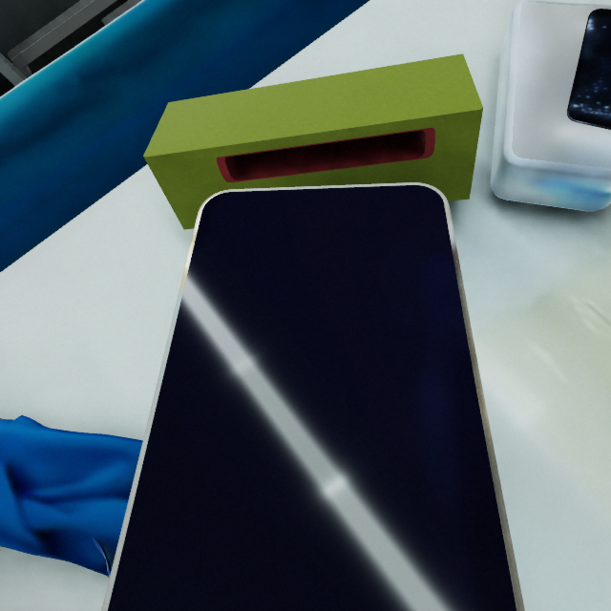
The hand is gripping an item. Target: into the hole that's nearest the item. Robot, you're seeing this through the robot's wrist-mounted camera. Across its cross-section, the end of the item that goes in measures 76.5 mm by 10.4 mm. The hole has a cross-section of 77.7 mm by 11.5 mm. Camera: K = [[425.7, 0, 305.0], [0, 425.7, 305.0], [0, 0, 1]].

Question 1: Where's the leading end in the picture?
x=321, y=195

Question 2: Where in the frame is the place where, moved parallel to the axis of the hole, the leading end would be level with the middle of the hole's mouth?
x=324, y=133

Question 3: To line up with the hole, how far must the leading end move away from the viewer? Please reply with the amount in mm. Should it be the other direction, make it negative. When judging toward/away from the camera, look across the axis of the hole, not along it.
10

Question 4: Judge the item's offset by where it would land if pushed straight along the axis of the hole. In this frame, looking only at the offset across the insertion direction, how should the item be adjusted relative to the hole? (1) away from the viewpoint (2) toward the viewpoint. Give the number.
1

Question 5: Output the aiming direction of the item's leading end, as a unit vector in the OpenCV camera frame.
[0.05, -0.85, 0.52]

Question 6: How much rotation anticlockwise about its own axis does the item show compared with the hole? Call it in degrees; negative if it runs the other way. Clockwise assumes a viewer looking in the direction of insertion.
-6

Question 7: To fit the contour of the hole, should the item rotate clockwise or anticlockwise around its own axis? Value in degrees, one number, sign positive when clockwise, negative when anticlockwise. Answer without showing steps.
-6

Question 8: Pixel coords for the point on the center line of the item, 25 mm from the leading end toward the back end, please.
x=319, y=257

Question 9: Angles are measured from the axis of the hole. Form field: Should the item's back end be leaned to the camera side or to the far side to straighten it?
The back end should be leaned 5° to the camera side.

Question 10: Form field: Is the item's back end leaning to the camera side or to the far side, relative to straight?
The back end leans 5° to the far side.

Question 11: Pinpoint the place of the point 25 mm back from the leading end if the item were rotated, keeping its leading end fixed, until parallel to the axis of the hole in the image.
x=318, y=252

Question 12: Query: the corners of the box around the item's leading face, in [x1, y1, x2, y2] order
[216, 179, 429, 210]

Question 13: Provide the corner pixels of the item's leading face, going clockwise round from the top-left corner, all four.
x=216, y=187, x=429, y=179, x=425, y=203, x=224, y=210

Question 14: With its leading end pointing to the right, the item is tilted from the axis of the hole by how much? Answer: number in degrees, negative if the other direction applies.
0

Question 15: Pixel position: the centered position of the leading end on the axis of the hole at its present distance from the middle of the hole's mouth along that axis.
x=319, y=219

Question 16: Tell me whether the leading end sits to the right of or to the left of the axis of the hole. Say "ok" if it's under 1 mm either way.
ok

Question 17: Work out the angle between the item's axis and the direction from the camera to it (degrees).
44

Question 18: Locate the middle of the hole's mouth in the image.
x=322, y=157
